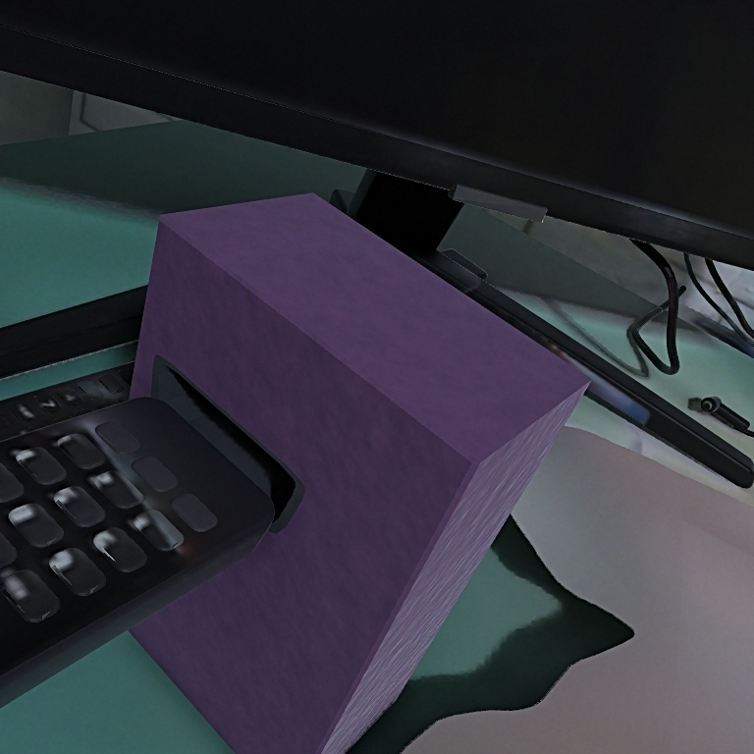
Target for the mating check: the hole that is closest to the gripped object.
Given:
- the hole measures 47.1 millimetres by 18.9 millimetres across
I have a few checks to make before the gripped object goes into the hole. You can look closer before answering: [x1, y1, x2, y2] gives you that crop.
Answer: [0, 250, 400, 650]
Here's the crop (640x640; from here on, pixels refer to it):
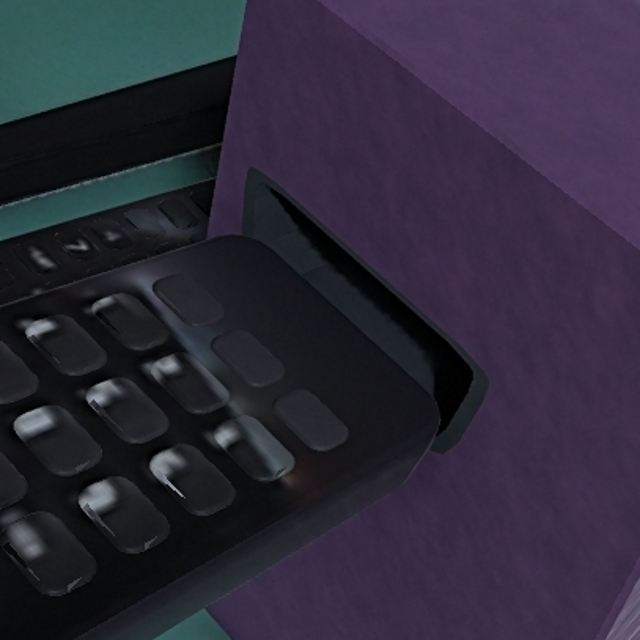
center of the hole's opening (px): (349, 314)
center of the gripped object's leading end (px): (336, 354)
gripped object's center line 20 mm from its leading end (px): (225, 404)
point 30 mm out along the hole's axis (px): (171, 396)
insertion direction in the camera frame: [0.60, -0.28, 0.75]
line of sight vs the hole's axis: 55.0°
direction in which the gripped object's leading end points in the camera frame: [0.57, -0.24, 0.79]
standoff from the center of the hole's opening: 2.4 mm
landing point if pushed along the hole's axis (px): (348, 348)
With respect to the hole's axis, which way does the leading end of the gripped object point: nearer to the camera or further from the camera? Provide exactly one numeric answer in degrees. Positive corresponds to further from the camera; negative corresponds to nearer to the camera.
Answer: 3.9
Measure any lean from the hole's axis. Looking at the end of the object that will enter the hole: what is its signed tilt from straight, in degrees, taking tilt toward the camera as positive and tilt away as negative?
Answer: -3.9°
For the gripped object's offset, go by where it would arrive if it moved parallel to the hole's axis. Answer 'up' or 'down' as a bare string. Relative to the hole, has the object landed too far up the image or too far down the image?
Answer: down
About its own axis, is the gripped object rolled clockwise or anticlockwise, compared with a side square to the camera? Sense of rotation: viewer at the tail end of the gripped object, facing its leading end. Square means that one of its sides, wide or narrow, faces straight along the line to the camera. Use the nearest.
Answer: anticlockwise
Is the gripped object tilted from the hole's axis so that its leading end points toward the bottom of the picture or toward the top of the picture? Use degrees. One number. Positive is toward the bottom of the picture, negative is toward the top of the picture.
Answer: 1.3
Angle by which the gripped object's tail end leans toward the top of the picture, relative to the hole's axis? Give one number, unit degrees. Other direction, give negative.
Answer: 1.3
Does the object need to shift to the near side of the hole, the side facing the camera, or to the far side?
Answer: near
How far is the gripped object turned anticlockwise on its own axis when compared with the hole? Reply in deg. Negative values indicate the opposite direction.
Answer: -1.1
